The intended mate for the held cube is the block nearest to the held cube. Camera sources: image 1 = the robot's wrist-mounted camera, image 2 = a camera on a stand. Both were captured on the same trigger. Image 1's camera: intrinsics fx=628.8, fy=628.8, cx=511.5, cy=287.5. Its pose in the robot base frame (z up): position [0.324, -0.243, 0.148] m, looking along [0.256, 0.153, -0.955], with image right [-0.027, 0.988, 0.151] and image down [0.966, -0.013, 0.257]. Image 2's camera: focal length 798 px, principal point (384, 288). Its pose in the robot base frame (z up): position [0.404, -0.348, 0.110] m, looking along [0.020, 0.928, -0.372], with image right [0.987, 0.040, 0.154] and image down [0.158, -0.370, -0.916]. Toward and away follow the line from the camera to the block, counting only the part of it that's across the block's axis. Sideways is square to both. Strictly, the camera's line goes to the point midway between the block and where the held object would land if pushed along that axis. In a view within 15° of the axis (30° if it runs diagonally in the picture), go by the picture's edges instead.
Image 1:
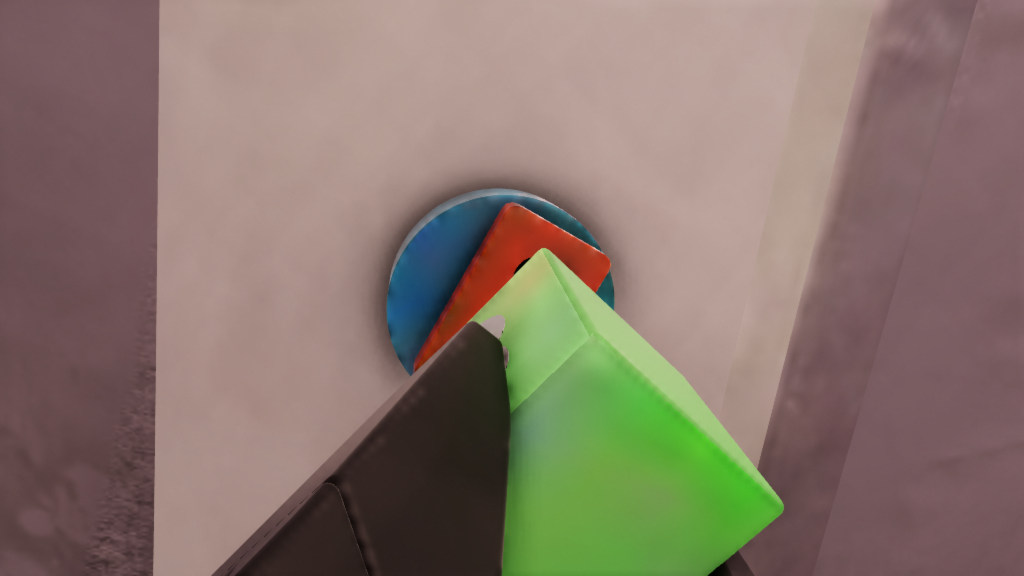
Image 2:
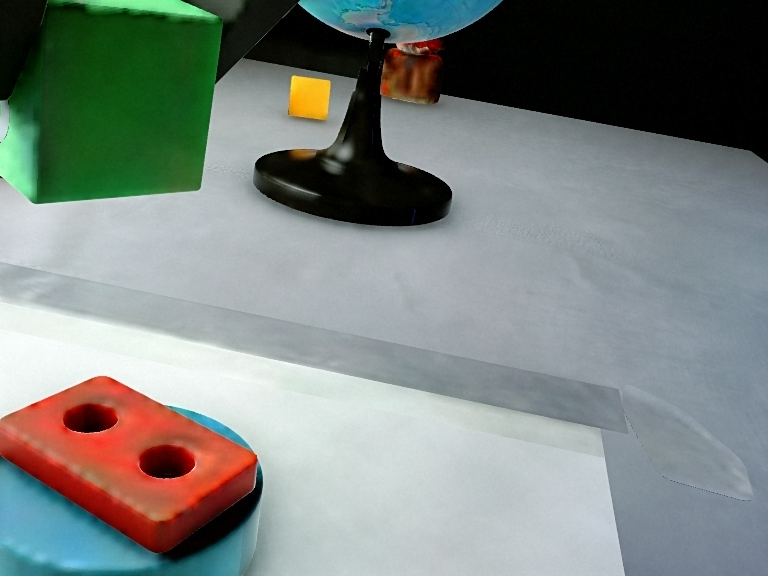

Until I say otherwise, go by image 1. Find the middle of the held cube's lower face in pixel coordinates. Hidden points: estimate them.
(542, 385)
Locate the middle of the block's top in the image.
(512, 320)
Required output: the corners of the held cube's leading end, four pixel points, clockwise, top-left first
(542, 243), (685, 377), (542, 508), (393, 394)
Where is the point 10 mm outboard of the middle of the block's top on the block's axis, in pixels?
(520, 336)
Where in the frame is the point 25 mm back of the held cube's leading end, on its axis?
(582, 512)
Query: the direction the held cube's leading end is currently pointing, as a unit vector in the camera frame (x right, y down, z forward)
[-0.10, -0.32, 0.94]
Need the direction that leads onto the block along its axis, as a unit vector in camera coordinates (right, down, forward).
[-0.15, -0.26, 0.95]
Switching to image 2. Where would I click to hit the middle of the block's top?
(128, 437)
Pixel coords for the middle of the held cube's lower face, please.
(81, 167)
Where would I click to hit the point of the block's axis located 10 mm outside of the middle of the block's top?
(130, 390)
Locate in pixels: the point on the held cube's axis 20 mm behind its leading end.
(89, 38)
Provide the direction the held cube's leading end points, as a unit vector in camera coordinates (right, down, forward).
[-0.22, 0.88, 0.41]
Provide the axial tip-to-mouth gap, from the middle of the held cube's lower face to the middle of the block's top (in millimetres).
52 mm
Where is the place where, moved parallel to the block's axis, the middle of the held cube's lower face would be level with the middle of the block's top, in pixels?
(77, 443)
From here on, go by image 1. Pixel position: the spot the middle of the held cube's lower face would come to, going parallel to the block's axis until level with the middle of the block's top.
(493, 285)
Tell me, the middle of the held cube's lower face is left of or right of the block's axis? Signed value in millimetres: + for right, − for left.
0
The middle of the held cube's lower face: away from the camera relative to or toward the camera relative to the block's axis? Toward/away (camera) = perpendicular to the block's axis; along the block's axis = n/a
toward
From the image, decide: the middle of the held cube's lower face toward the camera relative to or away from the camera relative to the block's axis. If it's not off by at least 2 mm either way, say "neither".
toward
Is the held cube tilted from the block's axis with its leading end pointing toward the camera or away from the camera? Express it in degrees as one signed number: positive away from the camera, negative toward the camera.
-2.4
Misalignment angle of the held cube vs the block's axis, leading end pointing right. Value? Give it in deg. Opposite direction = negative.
4.1
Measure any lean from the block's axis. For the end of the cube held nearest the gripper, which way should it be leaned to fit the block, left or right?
right
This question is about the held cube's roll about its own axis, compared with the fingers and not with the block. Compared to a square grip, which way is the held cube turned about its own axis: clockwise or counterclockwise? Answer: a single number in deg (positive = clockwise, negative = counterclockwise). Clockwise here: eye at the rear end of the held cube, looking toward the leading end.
2.2
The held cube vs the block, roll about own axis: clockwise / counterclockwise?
clockwise
